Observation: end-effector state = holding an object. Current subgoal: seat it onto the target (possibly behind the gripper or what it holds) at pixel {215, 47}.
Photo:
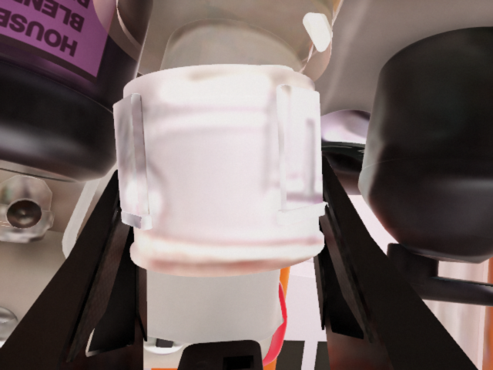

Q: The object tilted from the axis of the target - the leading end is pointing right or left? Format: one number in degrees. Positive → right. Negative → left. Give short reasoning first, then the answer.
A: Leading end at [221, 92]
50 mm back along its center line: [228, 236]
If it were straight, that would be at [191, 237]
The difference has a component of 37.5 px right
At about 2.97 px/mm, that's 37.5 / 2.97 = 12.6 mm
Its rear end leans asin(12.6 / 50) = 15° that way, so its leading end points left
Answer: -15
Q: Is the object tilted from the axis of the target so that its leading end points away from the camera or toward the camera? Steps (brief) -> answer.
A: If it were straight, the object would be seen about 66° from end-on
It's seen about 77° from end-on
Its rear end leans 77 - 66 = 11° away from the camera, so its leading end points toward the camera
Answer: toward
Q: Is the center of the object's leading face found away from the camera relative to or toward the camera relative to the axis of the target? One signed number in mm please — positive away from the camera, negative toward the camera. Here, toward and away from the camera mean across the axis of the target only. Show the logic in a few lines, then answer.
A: Leading end at [221, 92], target at [215, 47]
Gap along the axis ≈ 10.1 mm
Pushed straight on, it lands at [226, 65]
Its miss has a component of 15.0 px away from the camera
Scale that way ≈ 1.6 px/mm
Offset = 15.0 / 1.6 = 9.4 mm
Answer: 9.4
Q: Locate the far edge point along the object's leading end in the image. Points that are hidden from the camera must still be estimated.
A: [212, 109]
